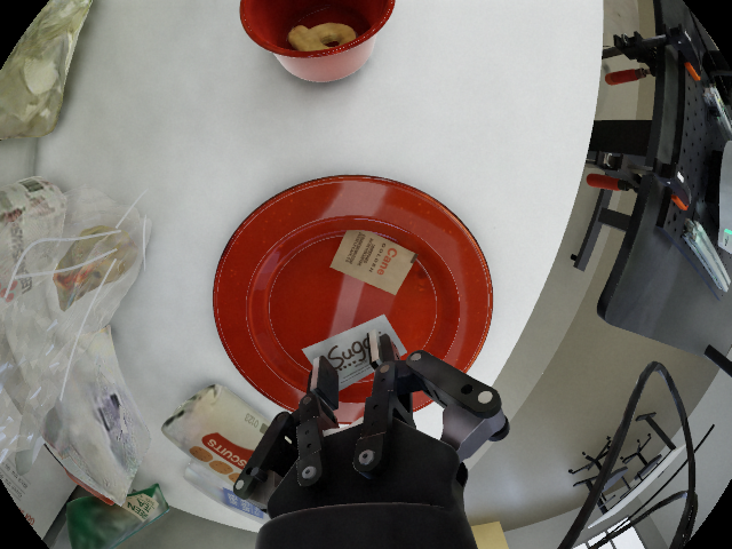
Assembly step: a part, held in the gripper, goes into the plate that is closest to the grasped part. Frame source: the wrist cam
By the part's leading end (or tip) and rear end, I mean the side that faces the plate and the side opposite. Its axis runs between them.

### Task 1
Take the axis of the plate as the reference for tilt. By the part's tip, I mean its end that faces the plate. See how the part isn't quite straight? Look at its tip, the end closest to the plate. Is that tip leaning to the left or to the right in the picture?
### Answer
Right
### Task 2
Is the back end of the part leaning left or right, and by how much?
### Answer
Left, 5°
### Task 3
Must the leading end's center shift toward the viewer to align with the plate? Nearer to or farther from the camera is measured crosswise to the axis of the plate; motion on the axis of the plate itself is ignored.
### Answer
no
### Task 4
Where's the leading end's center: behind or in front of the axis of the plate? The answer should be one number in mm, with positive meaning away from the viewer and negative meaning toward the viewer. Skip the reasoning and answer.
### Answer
-11.7
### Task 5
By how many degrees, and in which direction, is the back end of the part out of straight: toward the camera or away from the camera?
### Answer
8°, toward the camera
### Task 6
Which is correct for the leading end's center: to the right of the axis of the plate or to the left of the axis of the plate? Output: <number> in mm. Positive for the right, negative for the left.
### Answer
5.9
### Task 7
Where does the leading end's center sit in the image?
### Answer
(354, 354)
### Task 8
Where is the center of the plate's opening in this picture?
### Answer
(347, 328)
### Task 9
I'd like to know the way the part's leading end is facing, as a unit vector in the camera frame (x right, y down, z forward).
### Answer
[0.03, -0.23, 0.97]
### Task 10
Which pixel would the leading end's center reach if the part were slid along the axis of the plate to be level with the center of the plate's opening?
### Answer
(353, 316)
